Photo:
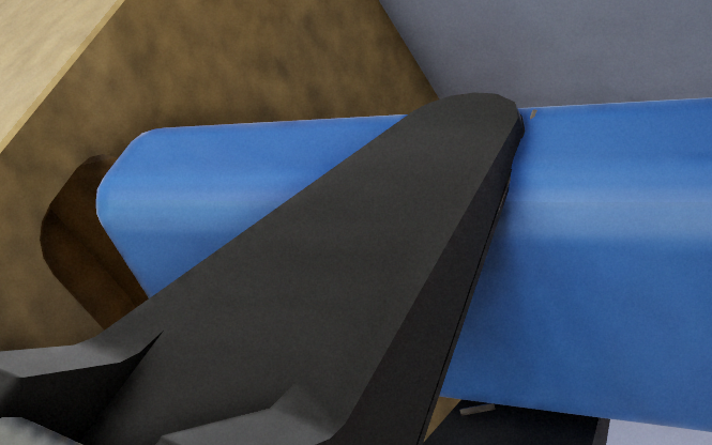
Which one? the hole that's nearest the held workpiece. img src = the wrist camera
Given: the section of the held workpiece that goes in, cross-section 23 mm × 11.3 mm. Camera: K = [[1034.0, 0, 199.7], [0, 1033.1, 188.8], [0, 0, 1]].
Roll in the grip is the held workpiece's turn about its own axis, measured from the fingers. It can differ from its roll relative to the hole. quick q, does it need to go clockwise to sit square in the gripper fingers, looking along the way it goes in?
no
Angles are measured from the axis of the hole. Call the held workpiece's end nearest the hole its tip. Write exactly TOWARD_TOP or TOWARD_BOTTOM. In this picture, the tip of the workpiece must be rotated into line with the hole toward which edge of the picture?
TOWARD_BOTTOM
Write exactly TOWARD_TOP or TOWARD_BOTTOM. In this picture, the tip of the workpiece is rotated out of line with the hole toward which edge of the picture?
TOWARD_TOP
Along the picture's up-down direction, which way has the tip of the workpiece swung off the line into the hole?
Upward
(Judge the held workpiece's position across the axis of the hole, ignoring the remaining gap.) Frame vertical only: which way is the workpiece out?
Toward the top
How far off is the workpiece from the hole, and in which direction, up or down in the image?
2.8 mm up
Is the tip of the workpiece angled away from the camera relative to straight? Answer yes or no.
no
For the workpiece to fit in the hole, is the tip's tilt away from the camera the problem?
No
